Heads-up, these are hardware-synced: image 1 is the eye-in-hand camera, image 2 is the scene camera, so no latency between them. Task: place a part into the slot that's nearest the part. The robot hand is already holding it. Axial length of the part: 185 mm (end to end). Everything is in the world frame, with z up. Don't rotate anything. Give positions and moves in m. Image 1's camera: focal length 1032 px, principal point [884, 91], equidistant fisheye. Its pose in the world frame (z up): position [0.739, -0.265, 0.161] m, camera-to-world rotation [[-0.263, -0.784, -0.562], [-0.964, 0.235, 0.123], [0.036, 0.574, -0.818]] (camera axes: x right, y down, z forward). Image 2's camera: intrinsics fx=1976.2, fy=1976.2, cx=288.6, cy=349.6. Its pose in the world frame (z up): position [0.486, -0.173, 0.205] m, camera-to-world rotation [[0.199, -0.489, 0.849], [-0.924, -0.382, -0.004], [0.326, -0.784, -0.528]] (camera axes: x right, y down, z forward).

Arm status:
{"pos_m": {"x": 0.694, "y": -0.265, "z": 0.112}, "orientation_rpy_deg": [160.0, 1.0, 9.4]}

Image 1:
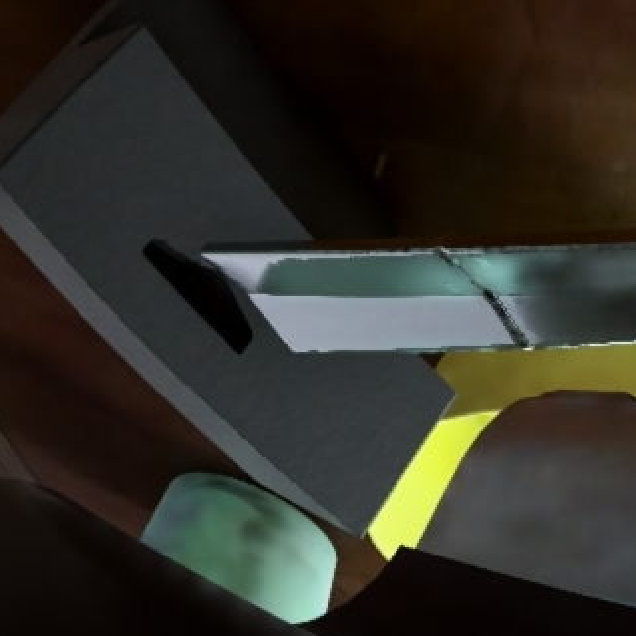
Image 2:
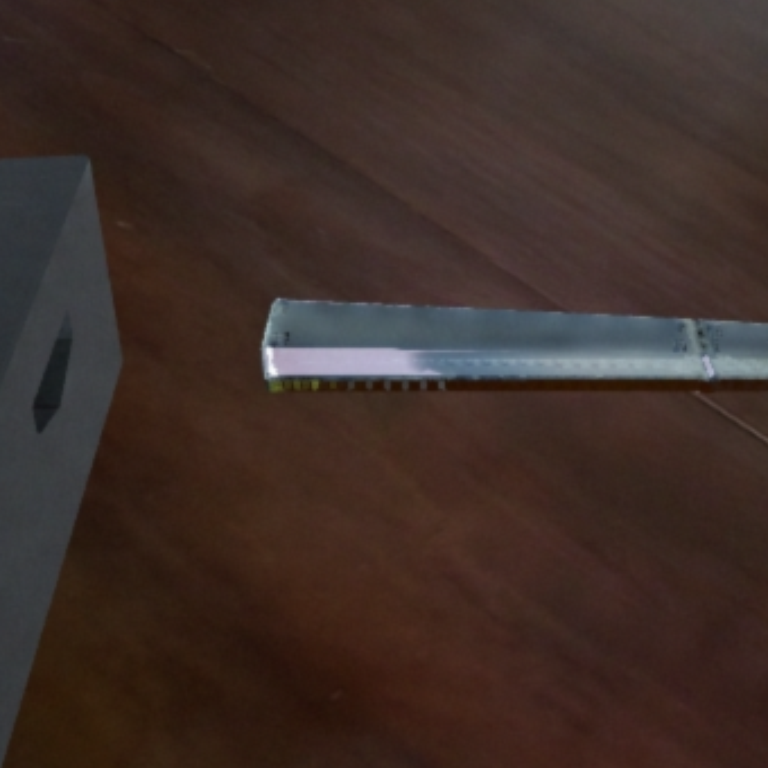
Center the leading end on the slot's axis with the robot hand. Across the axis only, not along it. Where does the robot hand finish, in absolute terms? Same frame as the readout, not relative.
{"x": 0.691, "y": -0.266, "z": 0.111}

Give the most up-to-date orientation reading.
[160.0, 1.0, 9.4]
